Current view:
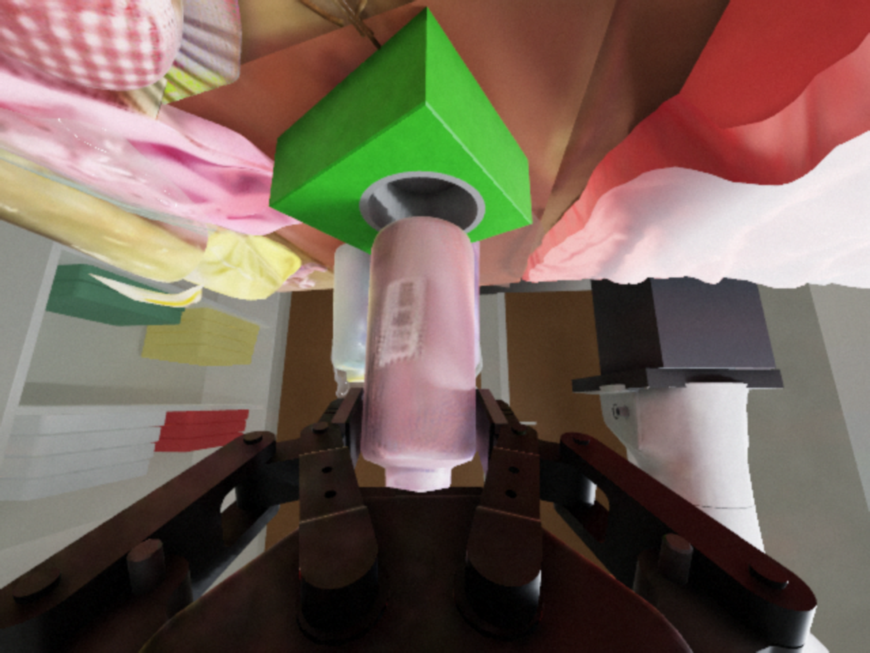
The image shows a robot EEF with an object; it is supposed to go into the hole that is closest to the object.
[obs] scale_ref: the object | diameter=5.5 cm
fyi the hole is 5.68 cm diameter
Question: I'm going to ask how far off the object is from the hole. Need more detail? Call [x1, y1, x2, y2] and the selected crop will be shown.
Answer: [160, 0, 700, 540]
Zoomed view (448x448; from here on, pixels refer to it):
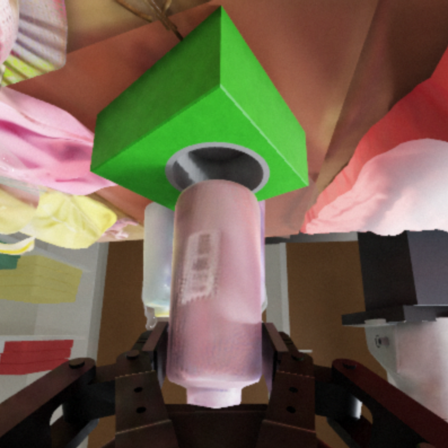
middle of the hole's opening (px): [217, 177]
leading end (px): [217, 205]
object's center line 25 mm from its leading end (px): [217, 238]
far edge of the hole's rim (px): [217, 198]
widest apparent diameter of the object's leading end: 81 px
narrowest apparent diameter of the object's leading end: 50 px
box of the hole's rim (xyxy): [171, 146, 263, 198]
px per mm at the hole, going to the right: 1.6
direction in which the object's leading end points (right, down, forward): [0.00, -0.92, 0.40]
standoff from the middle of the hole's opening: 0.0130 m
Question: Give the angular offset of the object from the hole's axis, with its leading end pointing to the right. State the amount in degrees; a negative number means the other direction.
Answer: 0
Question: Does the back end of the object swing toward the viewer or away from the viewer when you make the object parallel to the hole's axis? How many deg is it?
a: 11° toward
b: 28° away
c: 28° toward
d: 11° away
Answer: d
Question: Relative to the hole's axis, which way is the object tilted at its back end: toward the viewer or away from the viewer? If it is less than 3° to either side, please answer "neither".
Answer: toward
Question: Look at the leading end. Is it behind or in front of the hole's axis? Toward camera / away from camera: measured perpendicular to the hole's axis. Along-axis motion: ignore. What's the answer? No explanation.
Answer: behind
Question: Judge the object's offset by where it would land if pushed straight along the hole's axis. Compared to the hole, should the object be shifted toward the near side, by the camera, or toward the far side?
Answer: Toward the near side, 13.4 mm.
